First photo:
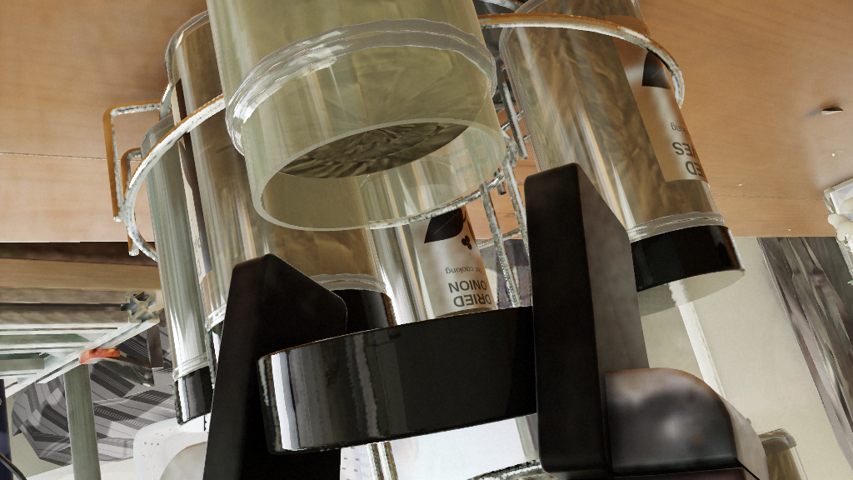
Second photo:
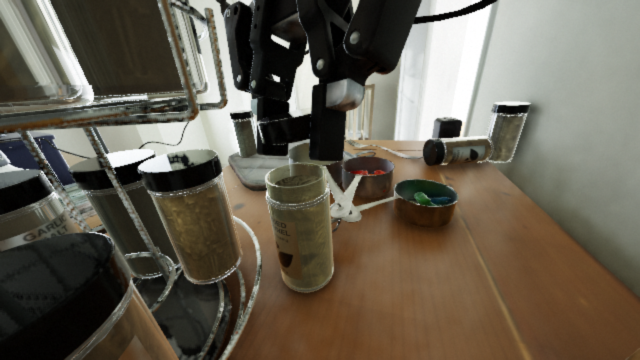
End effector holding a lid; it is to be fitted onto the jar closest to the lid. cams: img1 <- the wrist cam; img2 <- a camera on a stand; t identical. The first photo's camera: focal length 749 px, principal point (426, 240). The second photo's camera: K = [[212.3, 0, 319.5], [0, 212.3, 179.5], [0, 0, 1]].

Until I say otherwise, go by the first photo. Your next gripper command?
Swing the lid's rear end 4° to the right and 6° nearer to the camera, pivoting on its leading end. Shift the lid 5.1 mm further from the camera. Then guide it straight on.
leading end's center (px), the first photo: (418, 335)
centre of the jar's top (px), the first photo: (382, 182)
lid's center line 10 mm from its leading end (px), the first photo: (430, 407)
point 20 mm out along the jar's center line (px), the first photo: (411, 303)
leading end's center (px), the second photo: (298, 133)
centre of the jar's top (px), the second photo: (295, 173)
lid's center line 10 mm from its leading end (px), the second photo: (295, 117)
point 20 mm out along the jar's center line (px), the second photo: (292, 144)
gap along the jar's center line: 25.7 mm
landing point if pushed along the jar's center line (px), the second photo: (303, 172)
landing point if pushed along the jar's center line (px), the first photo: (378, 169)
